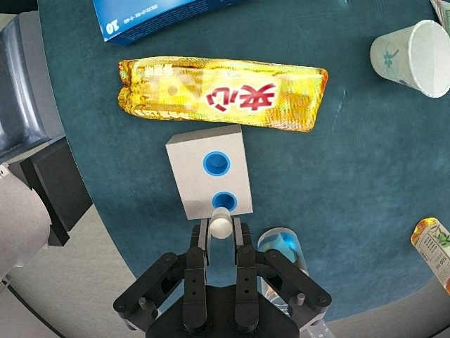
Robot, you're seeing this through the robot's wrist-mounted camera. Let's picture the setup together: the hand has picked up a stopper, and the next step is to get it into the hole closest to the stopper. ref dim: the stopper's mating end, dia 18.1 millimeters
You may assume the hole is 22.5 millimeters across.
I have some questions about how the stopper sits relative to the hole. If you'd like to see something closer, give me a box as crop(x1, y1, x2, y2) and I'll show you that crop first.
crop(170, 160, 270, 260)
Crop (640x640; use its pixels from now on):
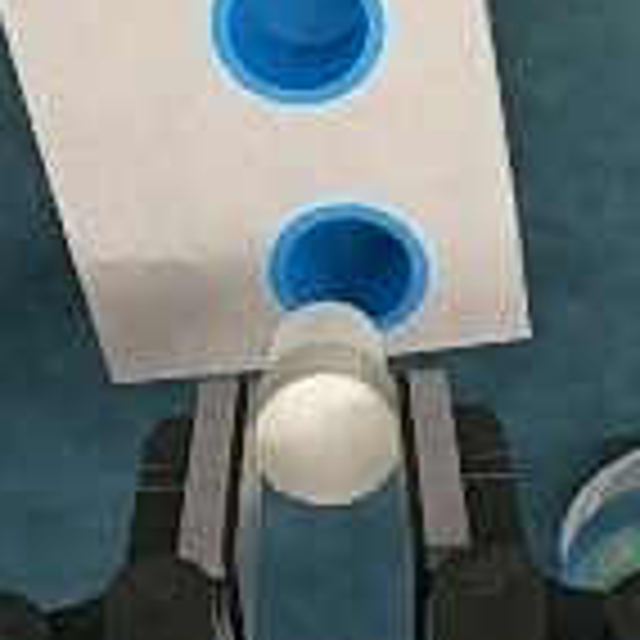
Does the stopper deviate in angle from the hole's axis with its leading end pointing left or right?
Left
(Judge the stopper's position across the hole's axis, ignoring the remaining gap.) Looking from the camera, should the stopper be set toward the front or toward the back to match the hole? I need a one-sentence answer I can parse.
It should be set toward the back.
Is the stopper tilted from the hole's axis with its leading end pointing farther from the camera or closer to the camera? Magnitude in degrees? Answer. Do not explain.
Farther, 11°
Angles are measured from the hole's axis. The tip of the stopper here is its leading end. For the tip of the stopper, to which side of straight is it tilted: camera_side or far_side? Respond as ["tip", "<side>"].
["tip", "far_side"]
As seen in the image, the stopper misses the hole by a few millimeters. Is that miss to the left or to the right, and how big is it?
To the left, 2.5 mm
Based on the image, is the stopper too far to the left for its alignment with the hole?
Yes
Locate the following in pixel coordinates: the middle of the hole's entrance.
(348, 272)
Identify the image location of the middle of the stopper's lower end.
(326, 347)
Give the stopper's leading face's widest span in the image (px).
108 px
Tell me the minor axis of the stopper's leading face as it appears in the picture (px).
96 px
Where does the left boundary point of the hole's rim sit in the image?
(284, 266)
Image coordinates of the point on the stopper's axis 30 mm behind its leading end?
(326, 443)
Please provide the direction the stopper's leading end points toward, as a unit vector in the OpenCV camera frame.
[-0.01, -0.25, 0.97]
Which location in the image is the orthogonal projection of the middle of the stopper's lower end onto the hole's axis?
(339, 381)
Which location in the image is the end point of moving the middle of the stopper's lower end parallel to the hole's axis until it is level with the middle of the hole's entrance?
(337, 240)
